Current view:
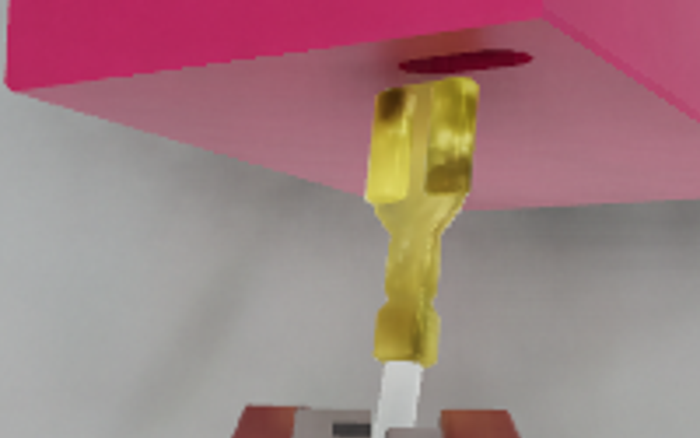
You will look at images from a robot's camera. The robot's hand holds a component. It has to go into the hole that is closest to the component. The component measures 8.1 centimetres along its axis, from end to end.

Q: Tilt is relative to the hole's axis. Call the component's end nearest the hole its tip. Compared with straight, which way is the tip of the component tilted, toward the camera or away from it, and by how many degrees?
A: Away from the camera, 11.3°
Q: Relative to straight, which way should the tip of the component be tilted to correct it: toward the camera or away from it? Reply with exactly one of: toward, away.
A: toward
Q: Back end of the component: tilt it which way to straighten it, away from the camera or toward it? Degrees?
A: Away from the camera, 11.3°
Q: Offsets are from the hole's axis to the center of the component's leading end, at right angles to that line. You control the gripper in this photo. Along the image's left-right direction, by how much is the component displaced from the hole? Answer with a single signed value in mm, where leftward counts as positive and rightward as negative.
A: +2.3 mm
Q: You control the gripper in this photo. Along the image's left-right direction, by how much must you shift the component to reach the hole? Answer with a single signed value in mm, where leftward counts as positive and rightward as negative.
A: -2.3 mm
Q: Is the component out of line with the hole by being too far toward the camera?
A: No
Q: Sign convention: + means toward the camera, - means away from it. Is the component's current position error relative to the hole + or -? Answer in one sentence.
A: The error is -.
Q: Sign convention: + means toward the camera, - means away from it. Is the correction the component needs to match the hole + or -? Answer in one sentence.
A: The correction is +.
